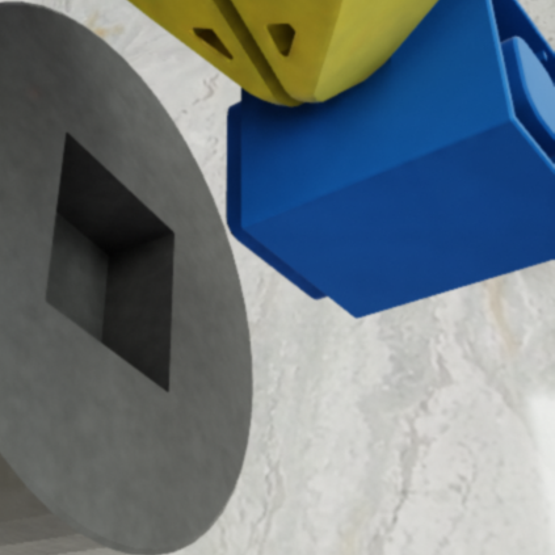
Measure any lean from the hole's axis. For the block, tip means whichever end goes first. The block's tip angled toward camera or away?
away

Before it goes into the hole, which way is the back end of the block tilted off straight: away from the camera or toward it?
The back end is tilted 5° toward the camera.

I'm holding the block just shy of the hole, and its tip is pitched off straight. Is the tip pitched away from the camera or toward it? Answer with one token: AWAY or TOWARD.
AWAY

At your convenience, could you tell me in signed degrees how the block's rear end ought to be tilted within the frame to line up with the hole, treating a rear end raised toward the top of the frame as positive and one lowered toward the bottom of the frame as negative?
-3°

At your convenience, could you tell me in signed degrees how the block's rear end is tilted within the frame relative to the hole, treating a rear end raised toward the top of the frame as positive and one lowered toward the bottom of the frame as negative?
+3°

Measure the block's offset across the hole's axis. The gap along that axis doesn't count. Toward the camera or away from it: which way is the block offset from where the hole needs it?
Toward

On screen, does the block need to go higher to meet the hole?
No

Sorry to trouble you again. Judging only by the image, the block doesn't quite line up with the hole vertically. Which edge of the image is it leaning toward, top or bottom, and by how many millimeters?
Top, 0.9 mm

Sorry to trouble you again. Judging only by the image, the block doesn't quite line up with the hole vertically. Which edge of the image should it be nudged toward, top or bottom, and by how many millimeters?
Bottom, 0.9 mm
